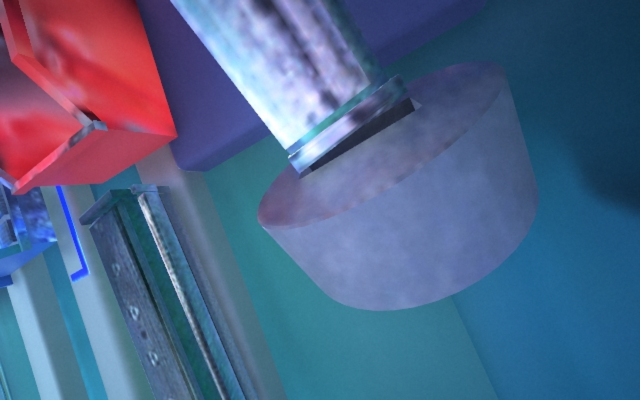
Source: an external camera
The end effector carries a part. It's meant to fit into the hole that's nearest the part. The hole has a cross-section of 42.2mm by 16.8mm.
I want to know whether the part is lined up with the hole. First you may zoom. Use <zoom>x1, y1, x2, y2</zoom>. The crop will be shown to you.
<zoom>220, 0, 510, 290</zoom>
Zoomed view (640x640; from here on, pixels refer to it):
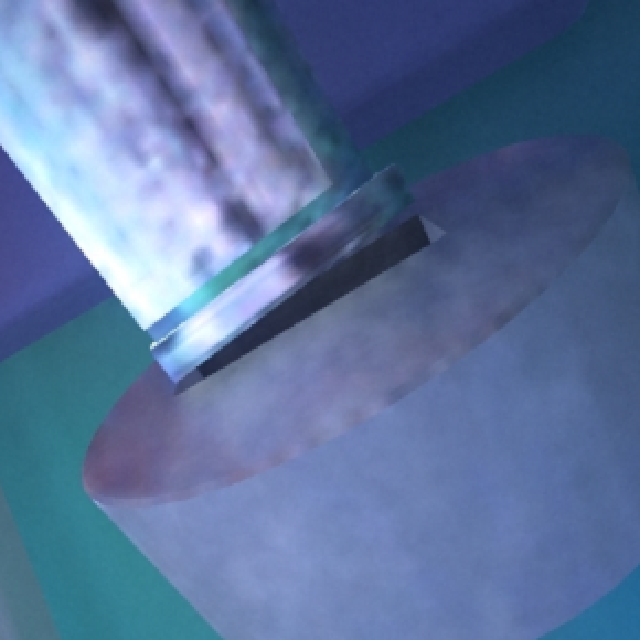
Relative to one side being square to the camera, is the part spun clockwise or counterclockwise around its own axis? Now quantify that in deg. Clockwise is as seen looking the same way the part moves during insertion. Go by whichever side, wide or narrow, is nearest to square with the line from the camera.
10 degrees counterclockwise
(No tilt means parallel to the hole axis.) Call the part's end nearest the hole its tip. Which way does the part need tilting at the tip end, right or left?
Left
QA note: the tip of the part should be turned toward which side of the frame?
Left
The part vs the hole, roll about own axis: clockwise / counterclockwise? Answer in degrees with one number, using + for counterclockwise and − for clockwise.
+18
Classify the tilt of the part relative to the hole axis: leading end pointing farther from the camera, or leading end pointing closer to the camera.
closer
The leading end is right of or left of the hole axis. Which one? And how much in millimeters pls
0 mm
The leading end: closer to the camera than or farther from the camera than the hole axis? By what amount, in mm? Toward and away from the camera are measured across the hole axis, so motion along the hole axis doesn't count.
1 mm closer
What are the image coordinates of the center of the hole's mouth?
(293, 307)
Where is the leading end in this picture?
(282, 294)
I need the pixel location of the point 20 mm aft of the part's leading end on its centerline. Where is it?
(199, 170)
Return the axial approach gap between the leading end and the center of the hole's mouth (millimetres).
3
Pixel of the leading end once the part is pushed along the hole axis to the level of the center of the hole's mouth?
(291, 309)
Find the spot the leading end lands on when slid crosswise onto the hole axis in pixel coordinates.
(284, 292)
